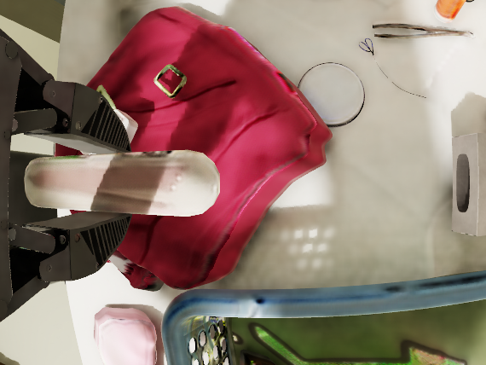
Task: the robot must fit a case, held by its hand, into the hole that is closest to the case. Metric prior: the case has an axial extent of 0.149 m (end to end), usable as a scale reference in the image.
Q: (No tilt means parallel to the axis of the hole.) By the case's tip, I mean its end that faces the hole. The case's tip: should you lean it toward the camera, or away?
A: away
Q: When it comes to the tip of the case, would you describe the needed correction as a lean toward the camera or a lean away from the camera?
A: Away
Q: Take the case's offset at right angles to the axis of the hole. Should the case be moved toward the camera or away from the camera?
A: away from the camera
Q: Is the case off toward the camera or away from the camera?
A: toward the camera
